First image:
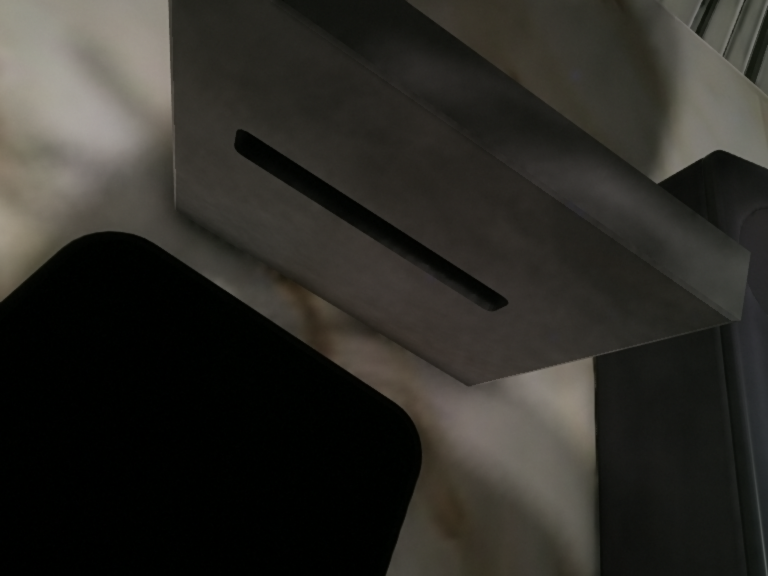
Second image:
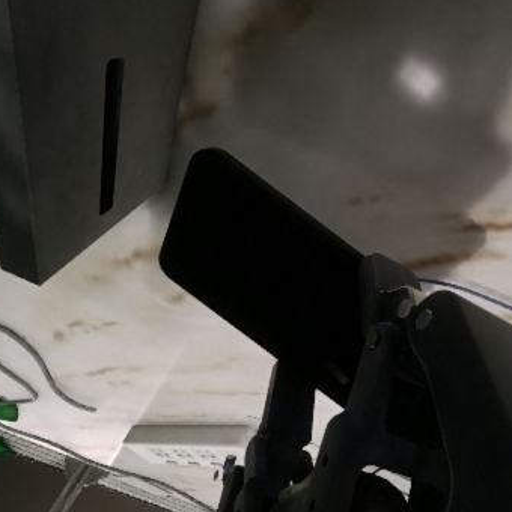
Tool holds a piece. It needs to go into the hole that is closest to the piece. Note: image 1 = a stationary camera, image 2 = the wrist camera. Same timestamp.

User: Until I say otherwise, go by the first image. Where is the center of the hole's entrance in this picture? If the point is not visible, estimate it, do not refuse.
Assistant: [374, 227]
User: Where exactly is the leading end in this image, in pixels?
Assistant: [276, 333]
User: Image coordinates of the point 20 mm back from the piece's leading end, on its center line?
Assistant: [218, 424]
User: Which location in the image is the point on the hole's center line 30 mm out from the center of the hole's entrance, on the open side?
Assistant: [313, 335]
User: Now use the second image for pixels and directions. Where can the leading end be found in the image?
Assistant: [177, 209]
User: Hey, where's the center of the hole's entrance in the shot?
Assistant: [110, 148]
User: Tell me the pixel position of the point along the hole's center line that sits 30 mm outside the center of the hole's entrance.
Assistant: [176, 183]
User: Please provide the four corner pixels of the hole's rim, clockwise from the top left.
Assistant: [106, 60], [124, 56], [112, 207], [99, 217]
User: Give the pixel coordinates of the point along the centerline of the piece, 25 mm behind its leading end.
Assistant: [223, 244]
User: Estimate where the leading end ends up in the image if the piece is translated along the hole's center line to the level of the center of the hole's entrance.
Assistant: [98, 168]
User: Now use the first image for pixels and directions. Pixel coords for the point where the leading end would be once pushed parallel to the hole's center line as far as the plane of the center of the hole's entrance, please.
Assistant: [358, 196]
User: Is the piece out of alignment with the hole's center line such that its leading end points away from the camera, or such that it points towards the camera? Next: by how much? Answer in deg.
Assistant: 13 degrees away
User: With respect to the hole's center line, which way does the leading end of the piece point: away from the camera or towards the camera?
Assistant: away
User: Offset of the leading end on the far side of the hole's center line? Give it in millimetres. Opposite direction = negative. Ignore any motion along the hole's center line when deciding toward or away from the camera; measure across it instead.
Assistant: -7.6
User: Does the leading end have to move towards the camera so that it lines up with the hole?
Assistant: no
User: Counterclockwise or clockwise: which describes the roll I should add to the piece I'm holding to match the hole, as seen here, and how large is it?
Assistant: Counterclockwise, 4°.
